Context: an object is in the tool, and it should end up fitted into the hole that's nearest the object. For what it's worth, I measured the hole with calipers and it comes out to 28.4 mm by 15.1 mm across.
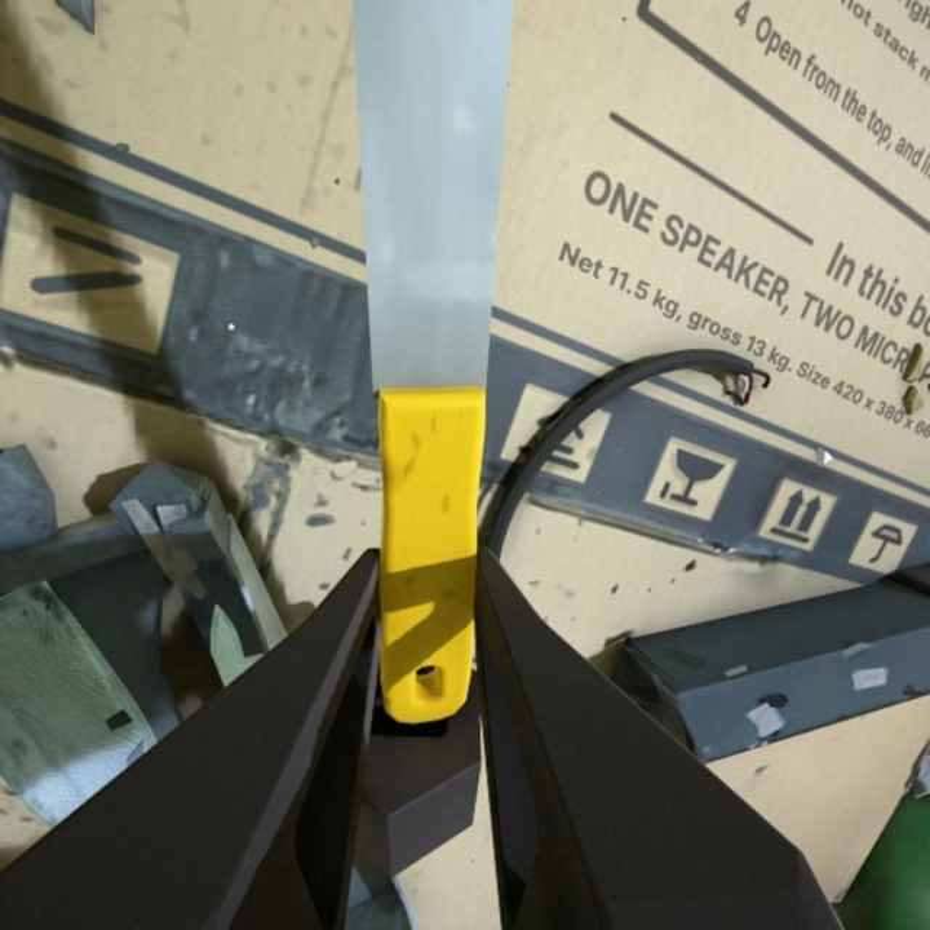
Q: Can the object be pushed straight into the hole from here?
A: No. Turn the object 11 deg clockwise, as seen from its rear end. Move the object 7.0 mm to the left. Then push it straight in.

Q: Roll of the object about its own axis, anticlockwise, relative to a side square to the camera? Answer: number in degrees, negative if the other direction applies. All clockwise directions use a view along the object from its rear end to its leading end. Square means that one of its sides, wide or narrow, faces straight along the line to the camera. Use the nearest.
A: 8
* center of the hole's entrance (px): (400, 709)
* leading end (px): (424, 708)
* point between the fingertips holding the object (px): (428, 567)
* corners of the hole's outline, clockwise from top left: (356, 684), (450, 687), (448, 737), (345, 734)
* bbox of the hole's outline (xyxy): [345, 684, 450, 737]
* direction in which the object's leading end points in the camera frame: [-0.06, 0.85, 0.52]
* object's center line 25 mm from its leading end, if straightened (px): (425, 653)
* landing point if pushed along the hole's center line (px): (424, 708)
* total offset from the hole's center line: 7.0 mm
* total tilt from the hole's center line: 0 deg
